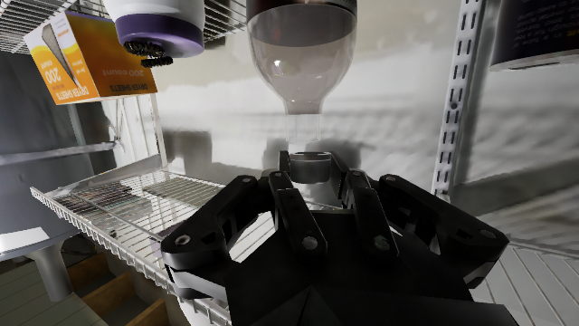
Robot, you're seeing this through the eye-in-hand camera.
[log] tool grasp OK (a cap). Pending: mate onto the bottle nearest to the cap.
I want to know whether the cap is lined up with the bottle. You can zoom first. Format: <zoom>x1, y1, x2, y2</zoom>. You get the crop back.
<zoom>250, 110, 350, 210</zoom>
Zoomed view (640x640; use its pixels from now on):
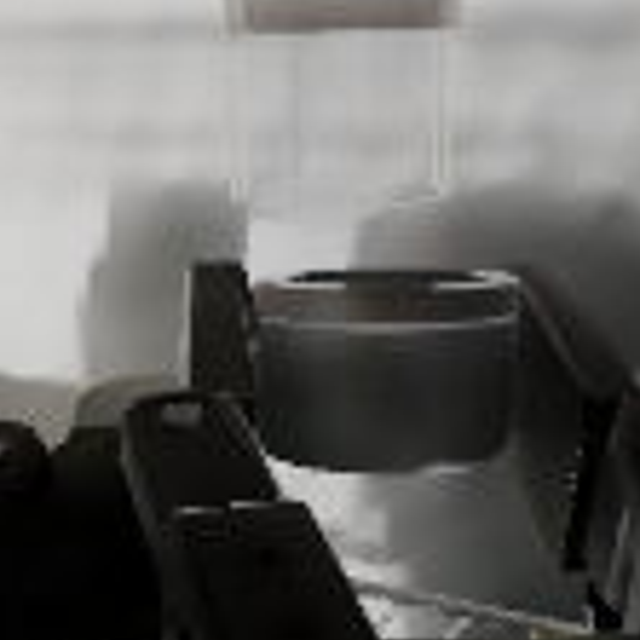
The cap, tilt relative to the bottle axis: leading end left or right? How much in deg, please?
0°
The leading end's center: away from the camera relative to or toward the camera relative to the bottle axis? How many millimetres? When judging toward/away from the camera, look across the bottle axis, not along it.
Can't tell exactly from this view: probably between 17 mm toward and 3 mm away. I'd look again from closer, or from another side.
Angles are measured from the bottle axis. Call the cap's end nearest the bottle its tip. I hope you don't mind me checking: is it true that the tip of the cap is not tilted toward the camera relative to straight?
Yes
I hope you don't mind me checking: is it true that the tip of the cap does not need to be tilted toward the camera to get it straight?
No
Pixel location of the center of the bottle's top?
(340, 193)
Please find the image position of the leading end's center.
(386, 277)
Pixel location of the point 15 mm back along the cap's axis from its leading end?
(385, 403)
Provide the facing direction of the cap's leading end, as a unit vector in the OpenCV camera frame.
[-0.01, -0.99, -0.12]
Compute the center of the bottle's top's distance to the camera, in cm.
15.4 cm
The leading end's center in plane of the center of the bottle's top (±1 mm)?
No
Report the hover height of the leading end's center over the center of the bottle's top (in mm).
10
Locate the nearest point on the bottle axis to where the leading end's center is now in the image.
(341, 276)
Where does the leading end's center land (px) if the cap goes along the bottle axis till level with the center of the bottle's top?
(386, 193)
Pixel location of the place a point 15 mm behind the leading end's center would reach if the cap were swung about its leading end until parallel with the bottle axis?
(386, 399)
